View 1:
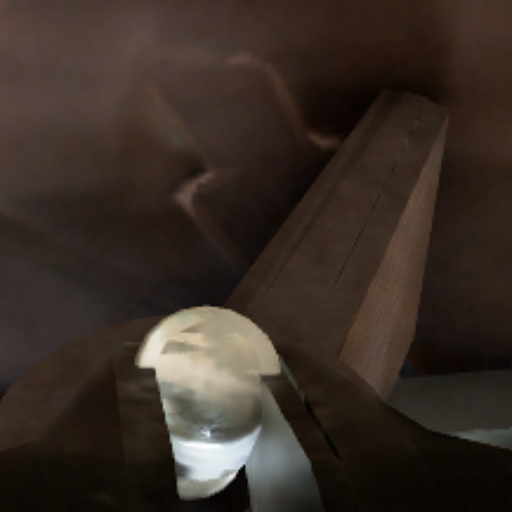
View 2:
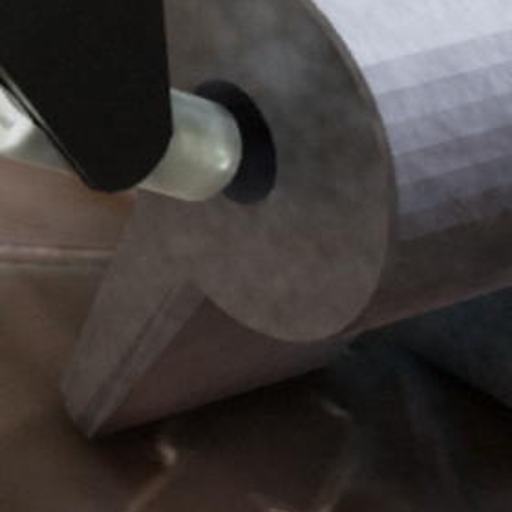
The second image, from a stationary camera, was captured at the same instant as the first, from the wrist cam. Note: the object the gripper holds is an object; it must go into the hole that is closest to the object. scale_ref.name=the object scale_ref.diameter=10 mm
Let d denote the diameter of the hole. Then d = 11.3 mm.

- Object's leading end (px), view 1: x=187, y=446
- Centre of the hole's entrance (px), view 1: x=194, y=469
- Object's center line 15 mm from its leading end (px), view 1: x=200, y=400
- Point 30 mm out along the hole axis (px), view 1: x=204, y=190
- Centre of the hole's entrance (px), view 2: x=230, y=141
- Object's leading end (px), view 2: x=207, y=152
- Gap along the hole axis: 2.9 mm
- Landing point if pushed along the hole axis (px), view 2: x=235, y=145
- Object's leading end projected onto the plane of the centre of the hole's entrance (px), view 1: x=186, y=469
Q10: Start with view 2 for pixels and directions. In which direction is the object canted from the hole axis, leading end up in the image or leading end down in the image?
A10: Down
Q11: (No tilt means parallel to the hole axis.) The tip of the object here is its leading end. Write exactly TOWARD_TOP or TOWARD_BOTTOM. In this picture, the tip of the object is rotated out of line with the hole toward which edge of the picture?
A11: TOWARD_BOTTOM
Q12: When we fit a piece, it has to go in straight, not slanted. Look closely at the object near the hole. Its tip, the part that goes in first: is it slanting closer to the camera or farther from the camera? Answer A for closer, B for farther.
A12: B
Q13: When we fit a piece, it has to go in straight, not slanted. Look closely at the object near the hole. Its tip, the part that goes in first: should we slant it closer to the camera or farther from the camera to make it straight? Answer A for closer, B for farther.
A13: A
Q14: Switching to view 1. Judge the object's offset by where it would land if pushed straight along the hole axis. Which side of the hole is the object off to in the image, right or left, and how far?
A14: Left, 0.6 mm
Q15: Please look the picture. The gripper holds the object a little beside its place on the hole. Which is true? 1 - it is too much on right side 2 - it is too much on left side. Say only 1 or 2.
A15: 2
